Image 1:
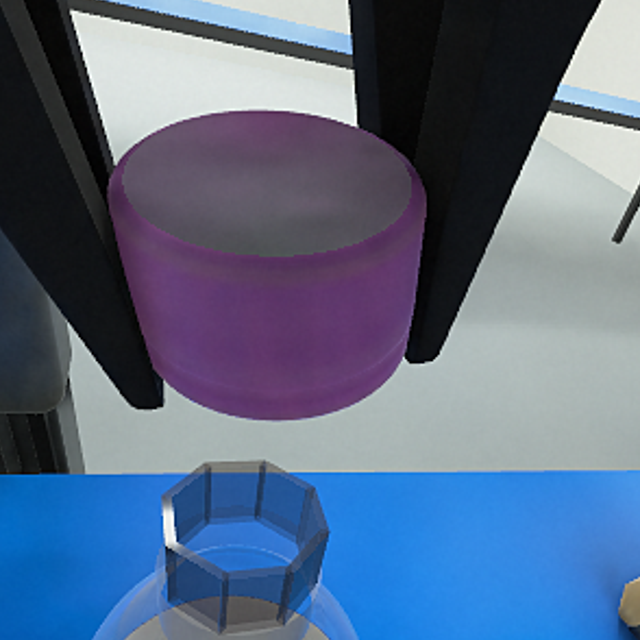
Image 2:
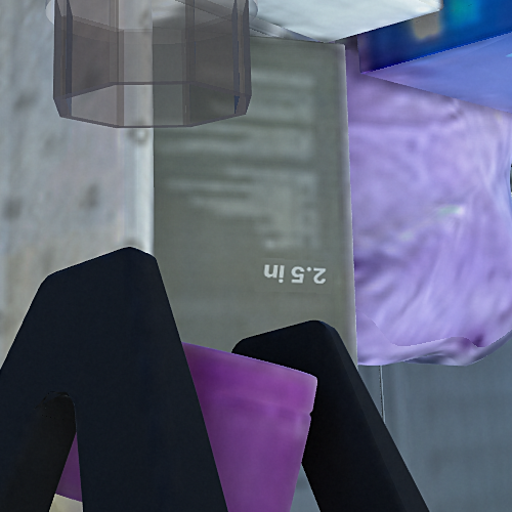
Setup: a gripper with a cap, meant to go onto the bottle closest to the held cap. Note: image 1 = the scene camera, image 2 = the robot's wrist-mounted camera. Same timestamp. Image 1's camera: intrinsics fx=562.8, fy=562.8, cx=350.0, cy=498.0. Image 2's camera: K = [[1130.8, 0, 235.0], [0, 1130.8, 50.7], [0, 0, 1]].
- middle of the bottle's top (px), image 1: (246, 513)
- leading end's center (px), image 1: (278, 326)
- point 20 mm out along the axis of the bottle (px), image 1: (257, 400)
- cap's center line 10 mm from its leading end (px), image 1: (274, 245)
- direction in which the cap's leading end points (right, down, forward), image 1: [-0.07, 0.57, 0.82]
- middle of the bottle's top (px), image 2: (153, 106)
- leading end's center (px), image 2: (186, 349)
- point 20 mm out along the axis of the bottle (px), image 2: (154, 274)
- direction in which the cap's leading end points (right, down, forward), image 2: [0.20, -0.93, 0.31]
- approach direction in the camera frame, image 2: [-0.03, -0.96, 0.29]
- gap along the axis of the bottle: 28.5 mm
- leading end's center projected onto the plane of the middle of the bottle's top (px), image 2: (182, 105)
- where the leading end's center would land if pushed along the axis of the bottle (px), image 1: (258, 498)
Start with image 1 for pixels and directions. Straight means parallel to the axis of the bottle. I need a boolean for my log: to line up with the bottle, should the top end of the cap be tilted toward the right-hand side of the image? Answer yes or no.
yes
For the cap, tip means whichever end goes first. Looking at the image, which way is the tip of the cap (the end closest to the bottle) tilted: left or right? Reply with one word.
right
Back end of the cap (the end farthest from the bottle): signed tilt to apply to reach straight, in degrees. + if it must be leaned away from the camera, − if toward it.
11°
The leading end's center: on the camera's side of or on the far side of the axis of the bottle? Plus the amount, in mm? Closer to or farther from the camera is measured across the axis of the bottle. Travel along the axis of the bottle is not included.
3.3 mm to the far side
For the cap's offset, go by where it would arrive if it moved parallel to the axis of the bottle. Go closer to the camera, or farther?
Closer.
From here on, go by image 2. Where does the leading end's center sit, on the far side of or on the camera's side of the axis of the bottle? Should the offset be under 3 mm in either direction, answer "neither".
neither
